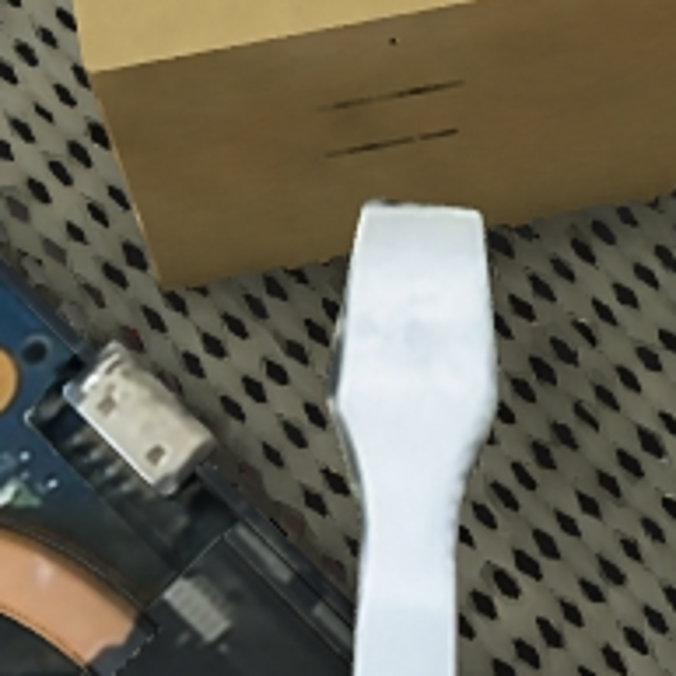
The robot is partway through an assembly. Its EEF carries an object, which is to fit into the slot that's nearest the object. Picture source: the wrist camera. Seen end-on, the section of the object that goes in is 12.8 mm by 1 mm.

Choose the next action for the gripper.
Tilt the object's tail end 13 deg right, pivoting on its leading end. Twist it 9 deg clockwise, as seen from its tail end. Move the object 1 mm left and 4 mm away from the camera. Then guide it straight in.
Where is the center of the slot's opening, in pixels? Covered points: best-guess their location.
(388, 96)
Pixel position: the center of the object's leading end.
(420, 198)
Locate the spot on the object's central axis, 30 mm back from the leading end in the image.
(411, 562)
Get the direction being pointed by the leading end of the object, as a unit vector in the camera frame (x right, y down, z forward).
[0.05, -0.96, 0.27]
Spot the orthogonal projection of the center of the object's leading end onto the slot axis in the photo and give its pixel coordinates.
(413, 212)
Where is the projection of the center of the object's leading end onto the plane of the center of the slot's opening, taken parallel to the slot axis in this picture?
(395, 80)
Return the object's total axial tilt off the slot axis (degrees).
13 deg
